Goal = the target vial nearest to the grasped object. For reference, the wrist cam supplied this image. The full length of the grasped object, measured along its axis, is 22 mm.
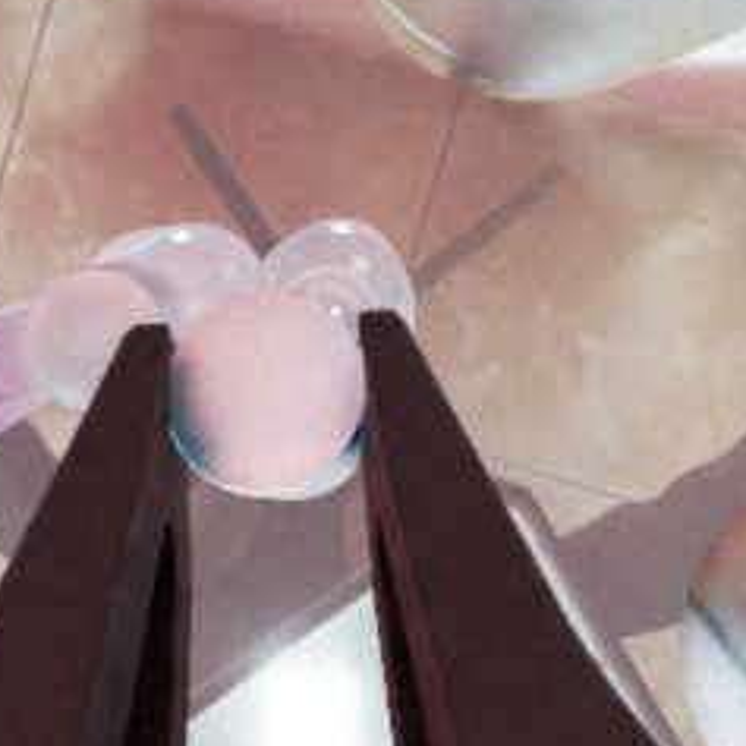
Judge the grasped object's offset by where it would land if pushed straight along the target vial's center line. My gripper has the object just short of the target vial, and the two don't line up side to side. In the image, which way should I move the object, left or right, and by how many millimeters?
Right, 2.8 mm

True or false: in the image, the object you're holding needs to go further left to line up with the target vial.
False

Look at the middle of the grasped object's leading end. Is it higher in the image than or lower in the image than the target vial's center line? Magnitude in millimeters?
lower, 6.4 mm

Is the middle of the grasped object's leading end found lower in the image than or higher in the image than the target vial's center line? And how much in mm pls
lower, 6.4 mm

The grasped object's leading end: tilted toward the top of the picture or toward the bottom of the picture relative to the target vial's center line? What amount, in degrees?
down, 20°

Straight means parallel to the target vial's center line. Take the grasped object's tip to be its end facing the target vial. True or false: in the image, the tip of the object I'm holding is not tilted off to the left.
True

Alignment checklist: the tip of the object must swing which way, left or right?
left

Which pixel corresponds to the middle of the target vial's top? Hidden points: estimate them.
(326, 328)

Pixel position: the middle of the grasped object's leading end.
(292, 415)

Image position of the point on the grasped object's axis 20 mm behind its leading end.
(266, 389)

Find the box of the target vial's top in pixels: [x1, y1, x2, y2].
[274, 277, 377, 380]

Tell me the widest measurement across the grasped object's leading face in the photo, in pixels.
165 px

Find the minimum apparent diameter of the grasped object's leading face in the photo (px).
160 px

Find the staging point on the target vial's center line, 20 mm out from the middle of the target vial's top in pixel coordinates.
(318, 359)

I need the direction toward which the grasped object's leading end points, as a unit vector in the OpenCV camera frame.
[0.09, 0.31, 0.95]

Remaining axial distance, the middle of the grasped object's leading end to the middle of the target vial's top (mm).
Can't tell exactly from nearly end-on: about 9 to 21 mm. A side view would settle it.

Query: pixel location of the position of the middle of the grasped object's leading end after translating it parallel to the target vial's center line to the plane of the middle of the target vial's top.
(303, 381)

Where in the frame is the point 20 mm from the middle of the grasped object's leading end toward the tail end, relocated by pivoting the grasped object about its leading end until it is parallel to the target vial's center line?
(273, 476)
